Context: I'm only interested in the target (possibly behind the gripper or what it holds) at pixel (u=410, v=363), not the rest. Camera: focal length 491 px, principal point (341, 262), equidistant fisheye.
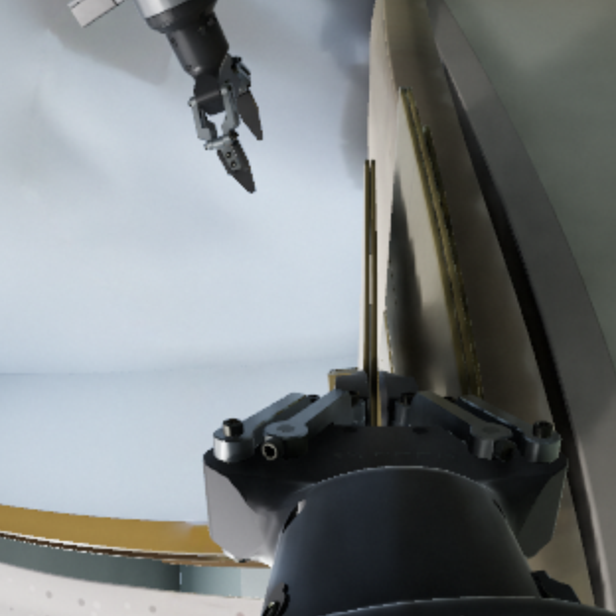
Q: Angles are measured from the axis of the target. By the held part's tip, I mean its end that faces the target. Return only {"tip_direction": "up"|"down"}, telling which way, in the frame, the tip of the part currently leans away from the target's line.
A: {"tip_direction": "down"}

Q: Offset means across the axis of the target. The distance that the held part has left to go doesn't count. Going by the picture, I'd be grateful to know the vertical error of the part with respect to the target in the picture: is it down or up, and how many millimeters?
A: Up, 2.5 mm

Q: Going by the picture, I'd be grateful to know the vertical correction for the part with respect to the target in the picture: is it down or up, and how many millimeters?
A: Down, 2.5 mm
